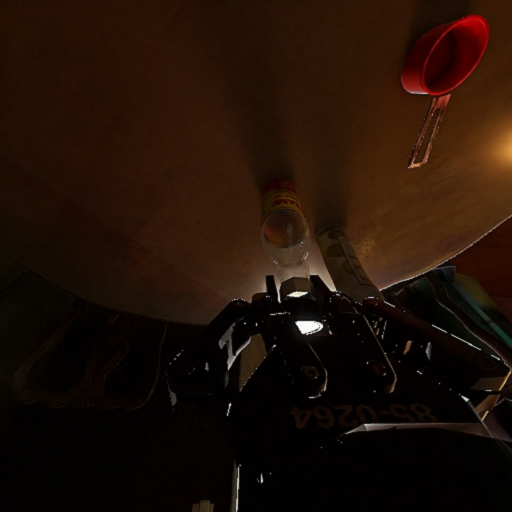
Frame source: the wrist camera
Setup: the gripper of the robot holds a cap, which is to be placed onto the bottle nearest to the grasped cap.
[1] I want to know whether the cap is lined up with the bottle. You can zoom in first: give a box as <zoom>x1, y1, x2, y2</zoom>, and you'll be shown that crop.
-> <zoom>230, 260, 330, 360</zoom>
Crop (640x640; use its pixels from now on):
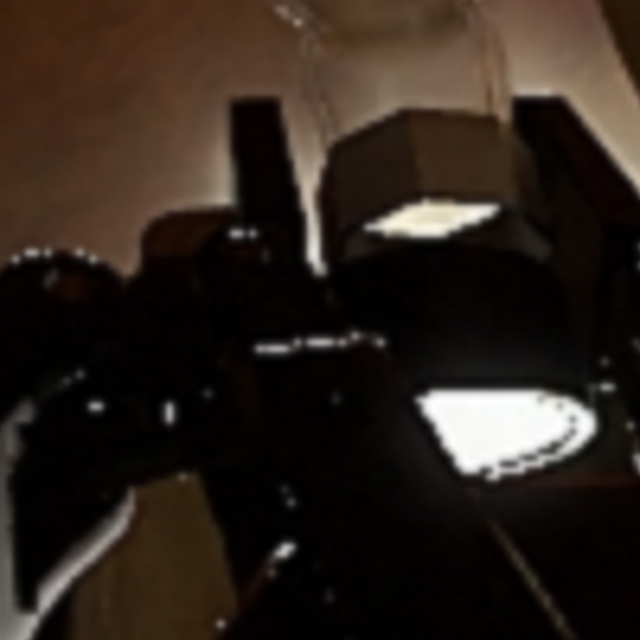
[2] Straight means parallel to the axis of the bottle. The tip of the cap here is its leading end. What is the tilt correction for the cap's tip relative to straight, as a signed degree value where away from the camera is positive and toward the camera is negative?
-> +9°
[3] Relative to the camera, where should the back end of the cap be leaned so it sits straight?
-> Toward the camera
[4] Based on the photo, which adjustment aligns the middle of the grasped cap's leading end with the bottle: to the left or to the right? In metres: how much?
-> 0.0036 m right
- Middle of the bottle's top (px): (441, 264)
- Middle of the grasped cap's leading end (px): (418, 302)
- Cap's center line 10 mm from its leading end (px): (432, 382)
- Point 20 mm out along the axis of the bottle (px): (468, 413)
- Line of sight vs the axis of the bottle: 57 deg
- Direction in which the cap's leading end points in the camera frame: [-0.03, -0.78, 0.63]
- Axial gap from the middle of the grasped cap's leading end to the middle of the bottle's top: 0.0048 m
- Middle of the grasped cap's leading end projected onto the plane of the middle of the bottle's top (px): (413, 269)
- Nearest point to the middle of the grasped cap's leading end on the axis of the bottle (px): (447, 297)
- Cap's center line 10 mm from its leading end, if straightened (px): (430, 376)
